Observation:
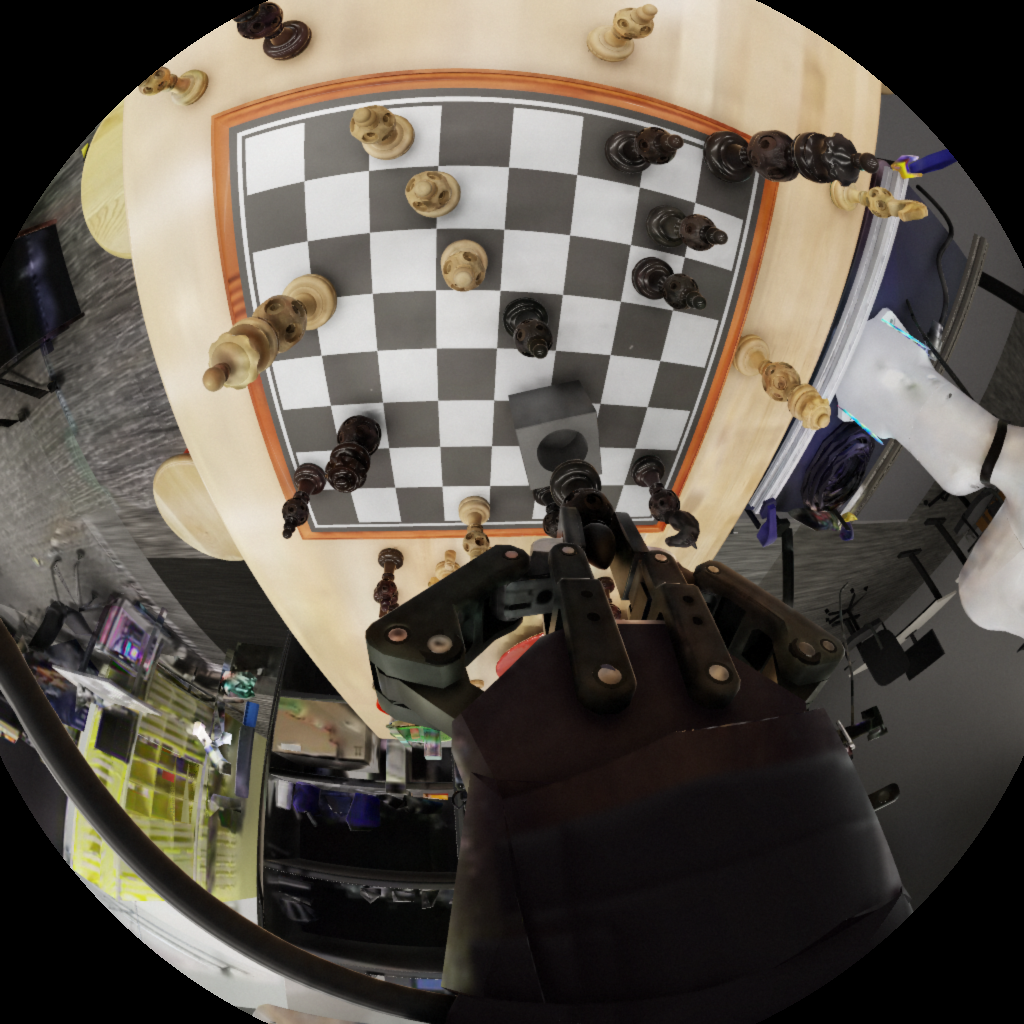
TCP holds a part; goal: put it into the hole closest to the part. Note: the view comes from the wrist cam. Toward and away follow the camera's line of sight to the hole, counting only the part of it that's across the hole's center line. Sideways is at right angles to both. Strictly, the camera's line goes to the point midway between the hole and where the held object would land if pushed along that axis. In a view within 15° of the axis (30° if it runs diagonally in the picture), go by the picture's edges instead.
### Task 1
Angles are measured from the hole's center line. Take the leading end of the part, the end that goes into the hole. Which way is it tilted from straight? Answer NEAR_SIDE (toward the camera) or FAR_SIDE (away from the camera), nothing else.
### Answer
FAR_SIDE
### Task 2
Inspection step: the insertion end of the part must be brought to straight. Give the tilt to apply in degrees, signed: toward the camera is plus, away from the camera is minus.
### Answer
20°
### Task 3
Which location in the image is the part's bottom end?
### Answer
[573, 482]
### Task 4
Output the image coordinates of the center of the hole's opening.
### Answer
[562, 451]
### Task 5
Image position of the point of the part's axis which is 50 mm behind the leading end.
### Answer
[587, 520]
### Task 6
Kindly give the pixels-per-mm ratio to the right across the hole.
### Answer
1.6
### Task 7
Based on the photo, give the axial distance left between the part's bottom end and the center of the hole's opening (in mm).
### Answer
31.6 mm
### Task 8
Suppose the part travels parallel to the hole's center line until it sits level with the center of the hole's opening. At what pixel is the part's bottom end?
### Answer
[563, 451]
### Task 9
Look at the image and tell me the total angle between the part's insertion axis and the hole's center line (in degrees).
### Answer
20°
